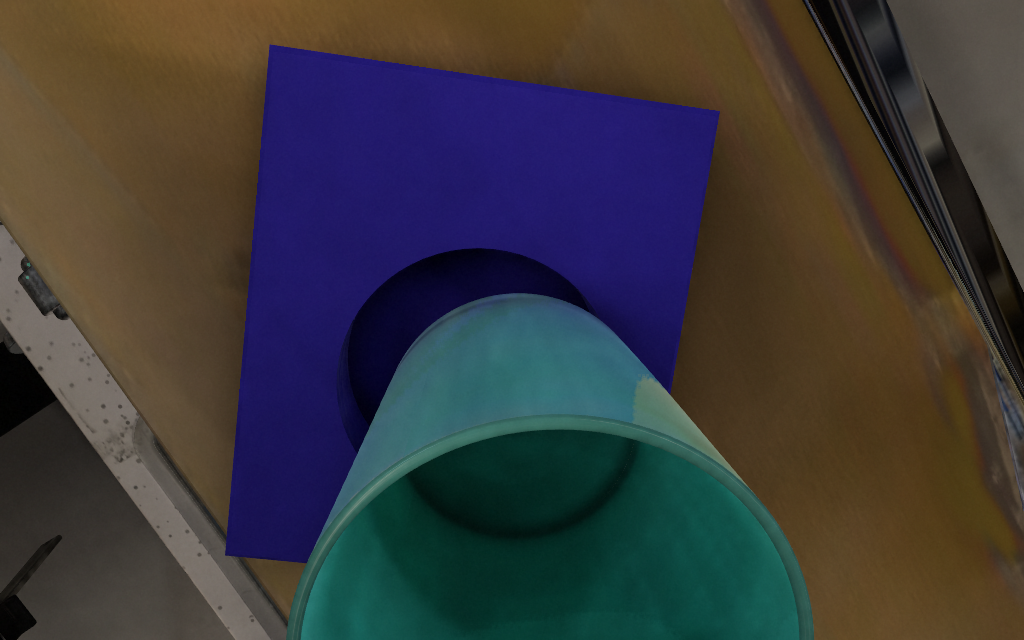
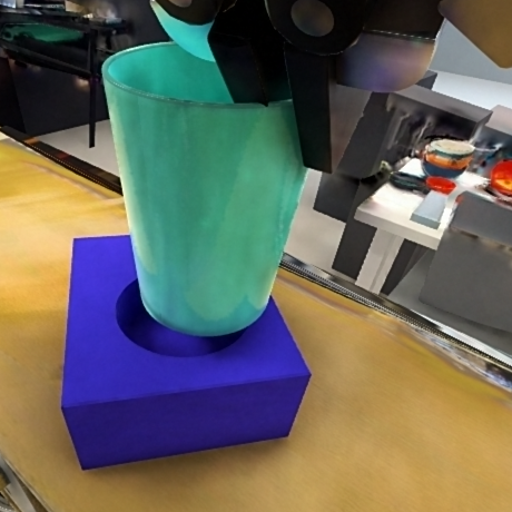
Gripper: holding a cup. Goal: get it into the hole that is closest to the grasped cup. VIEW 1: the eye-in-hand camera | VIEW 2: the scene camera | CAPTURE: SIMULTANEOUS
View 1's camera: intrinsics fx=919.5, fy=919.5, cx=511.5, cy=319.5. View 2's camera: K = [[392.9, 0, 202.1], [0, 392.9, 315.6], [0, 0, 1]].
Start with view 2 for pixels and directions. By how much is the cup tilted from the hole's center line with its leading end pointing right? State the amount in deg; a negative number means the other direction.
1
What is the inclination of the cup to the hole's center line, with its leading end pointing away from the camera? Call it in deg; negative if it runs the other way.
2
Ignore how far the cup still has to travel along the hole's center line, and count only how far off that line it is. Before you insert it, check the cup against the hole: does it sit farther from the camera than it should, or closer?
Closer
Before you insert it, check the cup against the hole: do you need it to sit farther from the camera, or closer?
Farther
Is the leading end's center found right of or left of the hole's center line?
Right
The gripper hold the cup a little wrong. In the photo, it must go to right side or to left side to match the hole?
Left side
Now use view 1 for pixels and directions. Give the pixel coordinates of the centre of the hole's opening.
(477, 385)
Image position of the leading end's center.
(517, 418)
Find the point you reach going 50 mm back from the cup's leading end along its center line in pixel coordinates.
(539, 569)
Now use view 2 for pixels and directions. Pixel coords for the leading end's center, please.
(204, 291)
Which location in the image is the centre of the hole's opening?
(183, 306)
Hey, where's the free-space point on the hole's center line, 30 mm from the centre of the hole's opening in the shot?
(185, 230)
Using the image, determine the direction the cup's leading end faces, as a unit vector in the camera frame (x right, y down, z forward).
[-0.03, 0.71, 0.71]
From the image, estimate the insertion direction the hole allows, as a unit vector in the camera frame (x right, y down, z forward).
[-0.05, 0.73, 0.68]
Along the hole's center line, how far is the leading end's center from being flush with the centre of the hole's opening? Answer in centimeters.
0.8 cm
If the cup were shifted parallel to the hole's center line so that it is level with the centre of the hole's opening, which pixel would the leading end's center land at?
(203, 309)
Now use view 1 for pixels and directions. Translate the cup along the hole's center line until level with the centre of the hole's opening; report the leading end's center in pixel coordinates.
(513, 404)
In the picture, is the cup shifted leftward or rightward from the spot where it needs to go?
It's shifted rightward.
